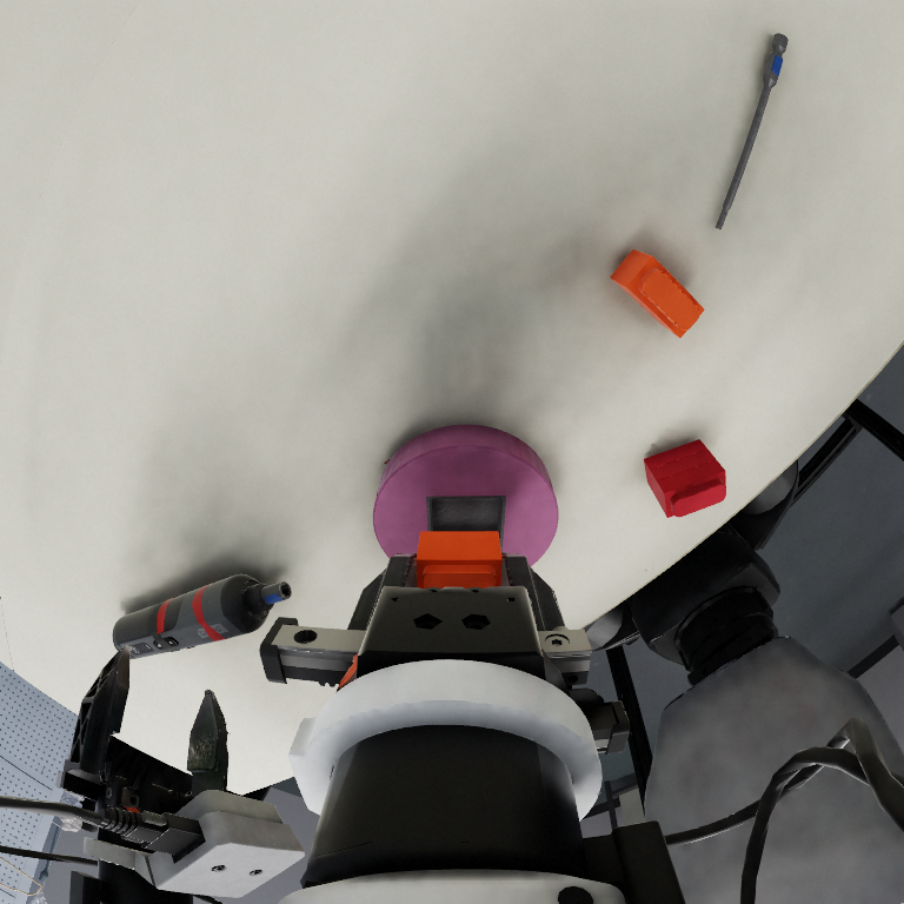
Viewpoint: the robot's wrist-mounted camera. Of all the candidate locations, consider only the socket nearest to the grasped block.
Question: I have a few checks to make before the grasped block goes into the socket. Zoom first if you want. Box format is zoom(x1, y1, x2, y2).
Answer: zoom(370, 480, 520, 630)
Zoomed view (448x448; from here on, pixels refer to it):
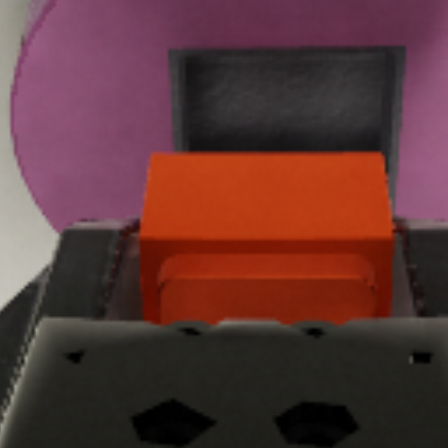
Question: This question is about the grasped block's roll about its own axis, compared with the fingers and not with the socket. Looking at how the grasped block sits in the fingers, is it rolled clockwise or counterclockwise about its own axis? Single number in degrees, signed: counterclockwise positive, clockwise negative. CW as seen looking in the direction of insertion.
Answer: -1
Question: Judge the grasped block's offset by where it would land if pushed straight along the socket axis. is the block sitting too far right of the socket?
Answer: no
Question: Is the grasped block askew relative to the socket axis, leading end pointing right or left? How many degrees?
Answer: 0°
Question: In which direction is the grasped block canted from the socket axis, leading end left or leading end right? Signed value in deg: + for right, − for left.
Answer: 0
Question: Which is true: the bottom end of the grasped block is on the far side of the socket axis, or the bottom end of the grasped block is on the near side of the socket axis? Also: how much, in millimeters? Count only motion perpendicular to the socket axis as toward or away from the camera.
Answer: Near side, 1 mm
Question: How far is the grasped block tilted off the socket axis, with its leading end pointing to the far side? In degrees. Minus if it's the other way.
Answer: 10
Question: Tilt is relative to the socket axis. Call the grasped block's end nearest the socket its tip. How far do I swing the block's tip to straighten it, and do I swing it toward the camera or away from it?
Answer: 10°, toward the camera
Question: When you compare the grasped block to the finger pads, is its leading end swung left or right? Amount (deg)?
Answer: Left, 1°
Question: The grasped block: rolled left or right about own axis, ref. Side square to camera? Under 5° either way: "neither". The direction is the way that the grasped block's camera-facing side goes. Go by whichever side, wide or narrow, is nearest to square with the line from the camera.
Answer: neither
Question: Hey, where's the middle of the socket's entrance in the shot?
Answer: (286, 139)
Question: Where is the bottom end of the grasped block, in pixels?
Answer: (266, 248)
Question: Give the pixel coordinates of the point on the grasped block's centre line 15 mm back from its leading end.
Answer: (266, 314)
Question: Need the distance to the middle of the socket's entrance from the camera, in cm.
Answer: 21.3 cm
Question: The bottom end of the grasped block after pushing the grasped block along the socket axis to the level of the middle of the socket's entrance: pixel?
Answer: (265, 137)
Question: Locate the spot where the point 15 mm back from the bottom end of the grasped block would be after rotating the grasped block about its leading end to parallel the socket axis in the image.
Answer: (267, 328)
